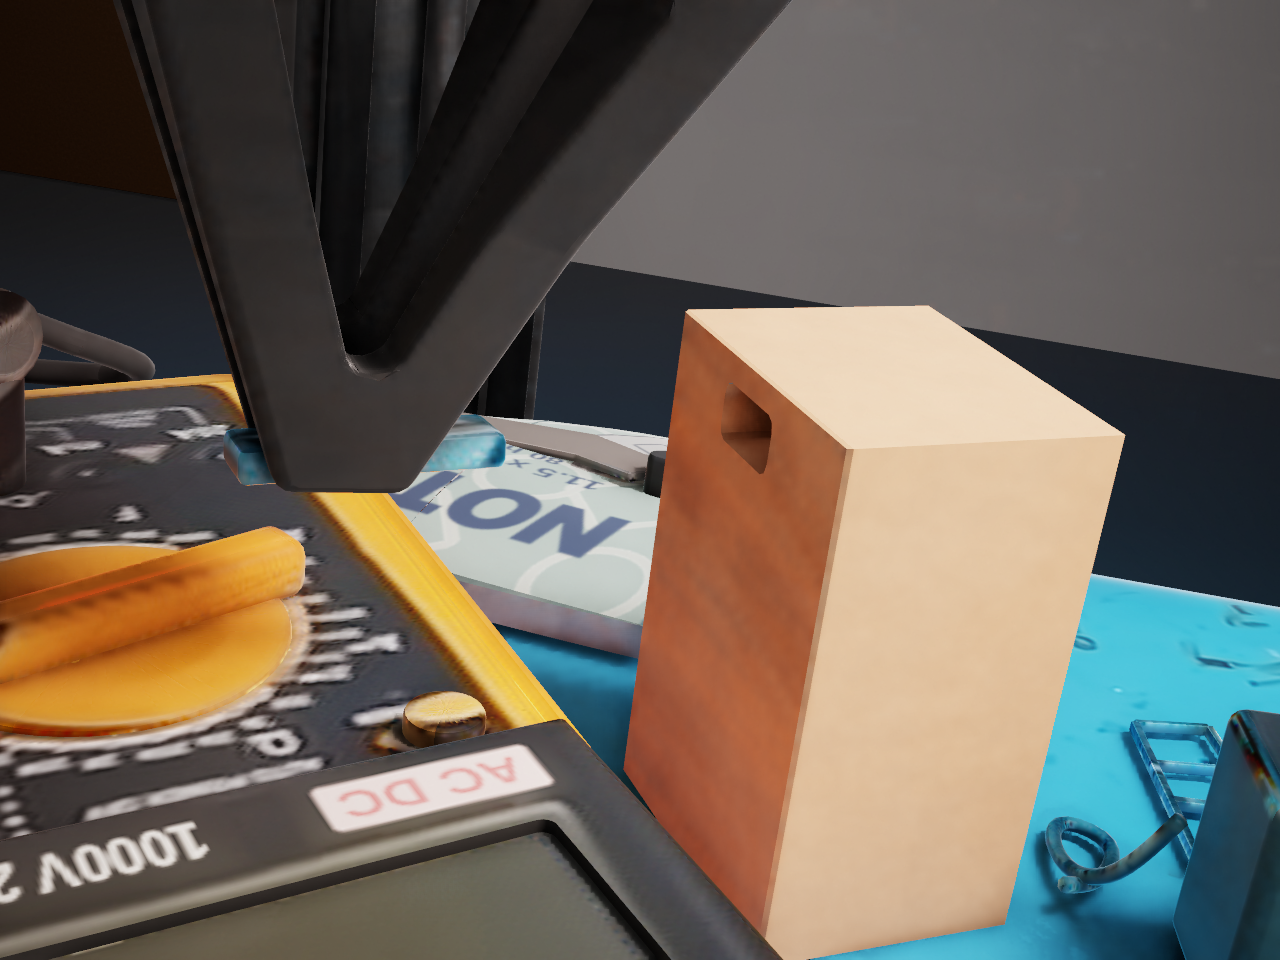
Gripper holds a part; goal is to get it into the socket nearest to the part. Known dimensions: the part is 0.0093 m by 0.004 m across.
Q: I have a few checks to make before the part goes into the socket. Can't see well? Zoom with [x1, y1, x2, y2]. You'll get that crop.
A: [220, 0, 1000, 780]
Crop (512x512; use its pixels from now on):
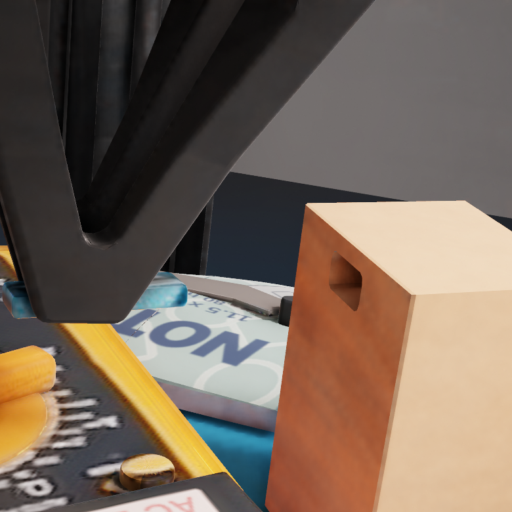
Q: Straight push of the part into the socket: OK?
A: Not yet. Roll the part 7° clockwise, as seen from its back end. Then push it straight in.
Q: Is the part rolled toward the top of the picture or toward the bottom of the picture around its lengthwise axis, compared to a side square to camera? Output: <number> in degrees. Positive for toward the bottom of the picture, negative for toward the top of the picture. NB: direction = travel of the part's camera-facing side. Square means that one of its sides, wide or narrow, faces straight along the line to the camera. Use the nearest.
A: 18
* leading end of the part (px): (180, 288)
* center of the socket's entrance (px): (345, 280)
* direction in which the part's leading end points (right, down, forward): [0.92, -0.07, 0.39]
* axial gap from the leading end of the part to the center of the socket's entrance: 31.4 mm
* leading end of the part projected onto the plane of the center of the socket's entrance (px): (346, 281)
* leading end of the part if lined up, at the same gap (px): (178, 288)
